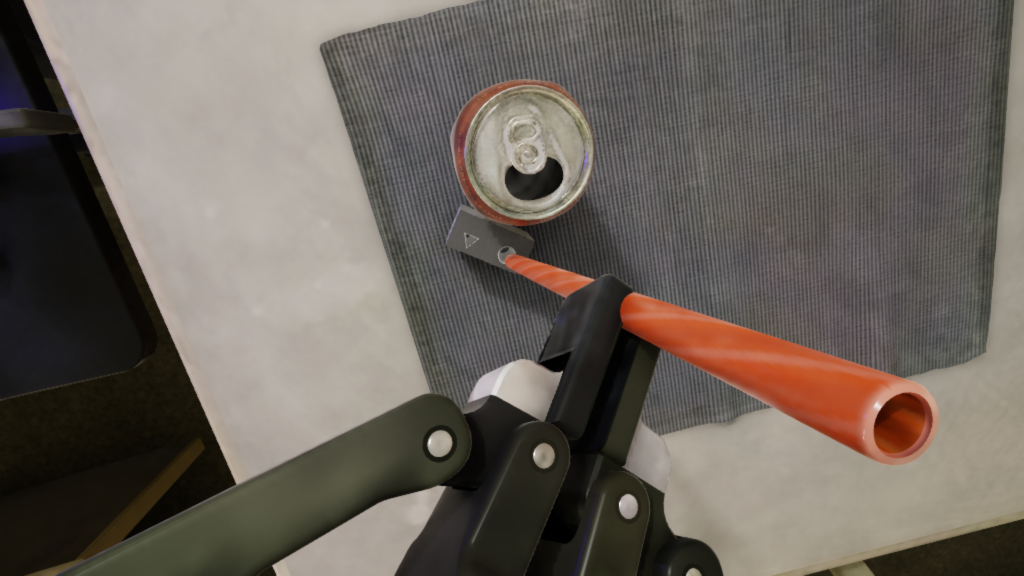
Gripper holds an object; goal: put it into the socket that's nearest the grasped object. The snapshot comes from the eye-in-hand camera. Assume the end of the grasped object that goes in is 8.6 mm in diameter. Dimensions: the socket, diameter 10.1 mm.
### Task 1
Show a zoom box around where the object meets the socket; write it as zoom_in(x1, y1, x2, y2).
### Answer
zoom_in(450, 220, 550, 320)
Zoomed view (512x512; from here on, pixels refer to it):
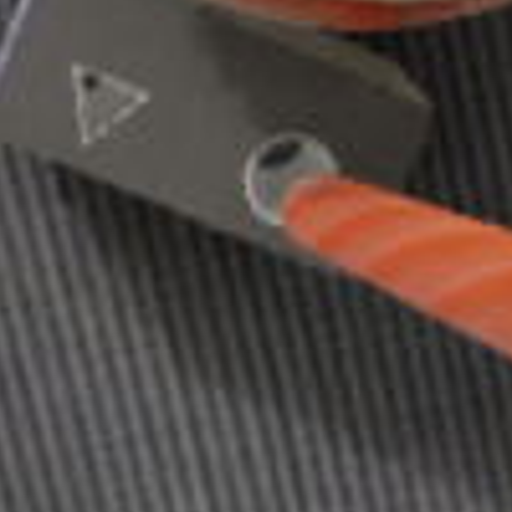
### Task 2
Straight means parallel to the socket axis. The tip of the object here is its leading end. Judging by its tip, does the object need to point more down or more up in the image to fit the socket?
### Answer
up
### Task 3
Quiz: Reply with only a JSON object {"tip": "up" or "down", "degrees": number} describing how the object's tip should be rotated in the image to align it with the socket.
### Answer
{"tip": "up", "degrees": 7.7}
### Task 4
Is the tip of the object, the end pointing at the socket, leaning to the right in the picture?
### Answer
No
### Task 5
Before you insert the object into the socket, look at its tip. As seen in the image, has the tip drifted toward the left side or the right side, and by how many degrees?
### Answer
The left side, 4.2 degrees
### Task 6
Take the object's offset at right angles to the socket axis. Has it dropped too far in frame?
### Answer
No
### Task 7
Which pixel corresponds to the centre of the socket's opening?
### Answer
[291, 180]
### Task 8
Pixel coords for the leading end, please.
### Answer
[319, 211]
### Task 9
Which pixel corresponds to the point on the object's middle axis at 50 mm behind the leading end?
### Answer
[411, 249]
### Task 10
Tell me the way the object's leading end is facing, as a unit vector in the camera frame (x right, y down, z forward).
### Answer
[-0.16, -0.12, 0.98]
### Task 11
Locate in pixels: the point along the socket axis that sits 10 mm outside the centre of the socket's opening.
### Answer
[298, 197]
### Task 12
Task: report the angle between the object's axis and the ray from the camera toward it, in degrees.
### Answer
10.3°
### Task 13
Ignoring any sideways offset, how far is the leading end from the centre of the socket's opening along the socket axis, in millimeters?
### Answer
Hard to tell when looking along the axis: probably 19 to 49 mm. A side view would help.
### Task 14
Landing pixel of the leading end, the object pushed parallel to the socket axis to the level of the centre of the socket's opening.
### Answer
[299, 168]
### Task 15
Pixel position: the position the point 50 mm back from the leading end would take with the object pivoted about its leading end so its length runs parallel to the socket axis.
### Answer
[371, 324]
